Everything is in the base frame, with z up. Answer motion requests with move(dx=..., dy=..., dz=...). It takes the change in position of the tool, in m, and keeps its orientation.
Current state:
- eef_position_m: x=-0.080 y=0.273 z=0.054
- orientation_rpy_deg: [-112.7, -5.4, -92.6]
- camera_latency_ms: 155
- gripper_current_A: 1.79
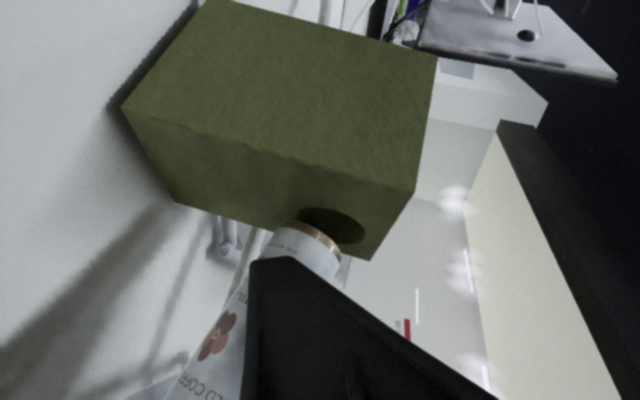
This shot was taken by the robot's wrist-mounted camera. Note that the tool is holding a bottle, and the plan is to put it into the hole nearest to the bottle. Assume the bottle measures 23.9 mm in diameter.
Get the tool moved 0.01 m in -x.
move(dx=-0.010, dy=0.000, dz=0.000)
